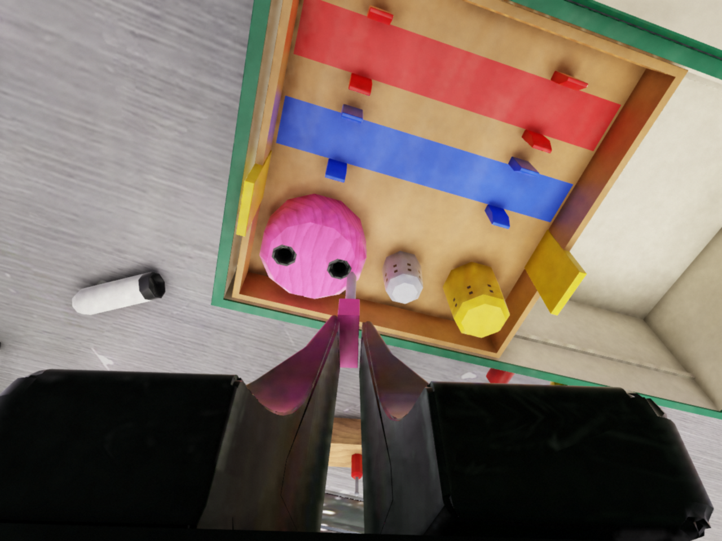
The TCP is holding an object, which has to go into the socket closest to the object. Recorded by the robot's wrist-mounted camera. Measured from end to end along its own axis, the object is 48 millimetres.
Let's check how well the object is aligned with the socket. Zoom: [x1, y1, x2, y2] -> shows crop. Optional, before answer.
[320, 240, 420, 340]
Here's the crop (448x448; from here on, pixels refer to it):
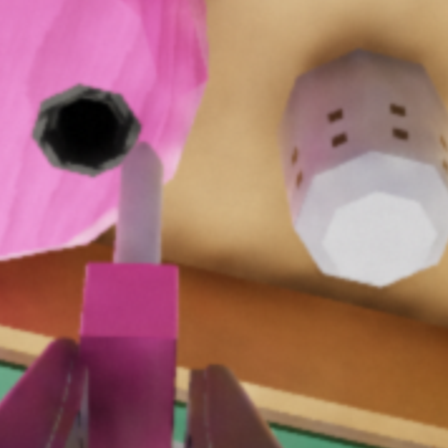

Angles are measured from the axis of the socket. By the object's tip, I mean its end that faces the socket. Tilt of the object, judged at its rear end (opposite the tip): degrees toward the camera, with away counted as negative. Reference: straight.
5°

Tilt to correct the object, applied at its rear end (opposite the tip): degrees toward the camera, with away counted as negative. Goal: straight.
-5°

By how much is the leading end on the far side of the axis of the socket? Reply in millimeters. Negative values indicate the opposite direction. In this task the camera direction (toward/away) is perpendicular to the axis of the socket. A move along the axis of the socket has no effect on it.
0.3

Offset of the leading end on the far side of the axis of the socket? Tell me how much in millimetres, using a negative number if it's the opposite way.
0.3

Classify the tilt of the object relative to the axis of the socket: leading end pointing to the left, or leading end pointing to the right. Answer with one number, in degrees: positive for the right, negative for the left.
1

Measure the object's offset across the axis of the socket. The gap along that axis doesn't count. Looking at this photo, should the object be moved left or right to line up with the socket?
It should be moved left.

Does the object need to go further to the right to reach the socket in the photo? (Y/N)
N

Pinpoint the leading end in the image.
(143, 148)

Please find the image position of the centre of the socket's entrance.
(86, 131)

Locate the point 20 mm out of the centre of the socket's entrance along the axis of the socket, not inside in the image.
(77, 256)

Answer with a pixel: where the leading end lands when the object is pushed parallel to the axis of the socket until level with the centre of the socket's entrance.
(143, 136)

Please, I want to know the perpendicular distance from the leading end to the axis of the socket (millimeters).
5.5 mm
